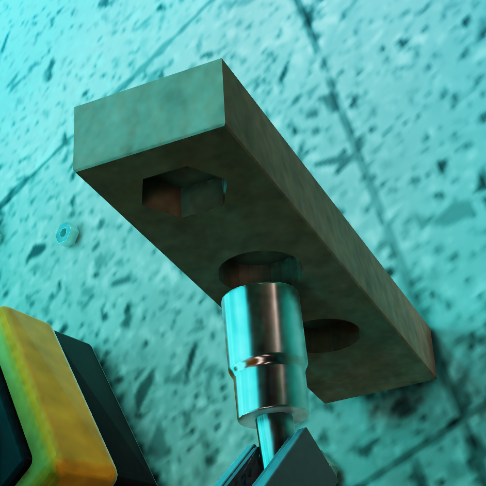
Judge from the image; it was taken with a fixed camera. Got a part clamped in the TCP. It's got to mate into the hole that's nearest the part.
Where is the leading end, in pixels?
[259, 296]
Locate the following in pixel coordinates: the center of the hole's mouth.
[260, 272]
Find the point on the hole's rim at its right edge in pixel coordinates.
[303, 269]
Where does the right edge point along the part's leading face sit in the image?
[298, 292]
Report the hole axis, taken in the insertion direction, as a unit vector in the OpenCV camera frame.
[-0.04, -0.87, 0.49]
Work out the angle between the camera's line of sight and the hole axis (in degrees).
61°
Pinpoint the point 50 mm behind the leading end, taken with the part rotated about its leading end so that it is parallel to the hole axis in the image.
[269, 438]
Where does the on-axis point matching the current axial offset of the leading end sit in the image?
[261, 283]
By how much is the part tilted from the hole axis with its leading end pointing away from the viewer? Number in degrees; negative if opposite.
-5
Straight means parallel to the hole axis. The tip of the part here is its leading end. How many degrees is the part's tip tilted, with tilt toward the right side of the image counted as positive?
-3°
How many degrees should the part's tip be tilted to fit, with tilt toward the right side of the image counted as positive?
3°
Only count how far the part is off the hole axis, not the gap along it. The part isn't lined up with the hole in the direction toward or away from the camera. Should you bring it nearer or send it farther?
Nearer
